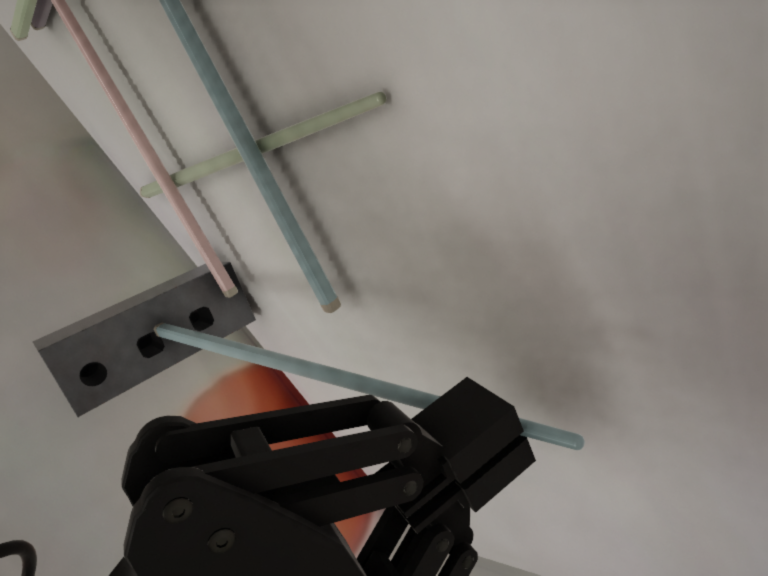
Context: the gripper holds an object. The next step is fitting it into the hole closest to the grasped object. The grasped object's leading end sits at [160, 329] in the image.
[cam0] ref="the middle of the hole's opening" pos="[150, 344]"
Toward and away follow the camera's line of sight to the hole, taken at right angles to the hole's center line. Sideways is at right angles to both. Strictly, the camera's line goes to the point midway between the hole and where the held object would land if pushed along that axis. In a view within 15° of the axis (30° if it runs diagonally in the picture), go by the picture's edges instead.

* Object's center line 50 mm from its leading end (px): [199, 339]
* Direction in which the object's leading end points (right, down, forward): [-0.69, -0.04, 0.72]
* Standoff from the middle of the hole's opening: 1 mm
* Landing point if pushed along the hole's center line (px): [159, 329]
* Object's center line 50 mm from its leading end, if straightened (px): [188, 341]
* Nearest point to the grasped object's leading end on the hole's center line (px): [151, 345]
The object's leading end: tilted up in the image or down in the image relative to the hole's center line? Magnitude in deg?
Down, 3 degrees
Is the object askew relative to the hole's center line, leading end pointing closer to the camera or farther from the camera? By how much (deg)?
Closer, 5 degrees
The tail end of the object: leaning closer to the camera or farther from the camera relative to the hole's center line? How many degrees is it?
Farther, 5 degrees
